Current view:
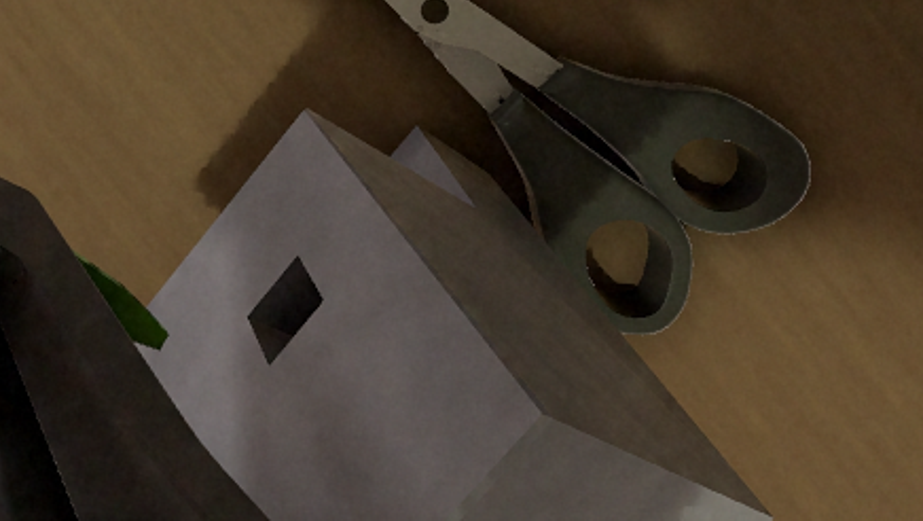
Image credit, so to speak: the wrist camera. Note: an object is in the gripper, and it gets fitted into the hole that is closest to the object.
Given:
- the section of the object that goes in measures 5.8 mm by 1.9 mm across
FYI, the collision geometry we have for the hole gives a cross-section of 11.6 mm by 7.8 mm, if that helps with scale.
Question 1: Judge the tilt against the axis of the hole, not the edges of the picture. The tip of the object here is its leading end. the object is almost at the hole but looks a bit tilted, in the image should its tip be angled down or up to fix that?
its tip should be angled up.
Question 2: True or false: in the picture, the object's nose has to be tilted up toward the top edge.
True
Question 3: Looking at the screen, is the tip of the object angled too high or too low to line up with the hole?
Too low
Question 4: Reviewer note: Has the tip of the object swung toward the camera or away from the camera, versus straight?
The tip has swung 14° toward the camera.
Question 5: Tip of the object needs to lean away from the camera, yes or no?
Yes
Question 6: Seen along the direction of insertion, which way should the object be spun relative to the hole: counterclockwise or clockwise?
It should be spun clockwise.
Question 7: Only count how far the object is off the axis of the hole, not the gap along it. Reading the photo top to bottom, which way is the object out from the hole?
Toward the bottom
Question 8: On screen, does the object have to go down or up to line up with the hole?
Up
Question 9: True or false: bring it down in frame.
False
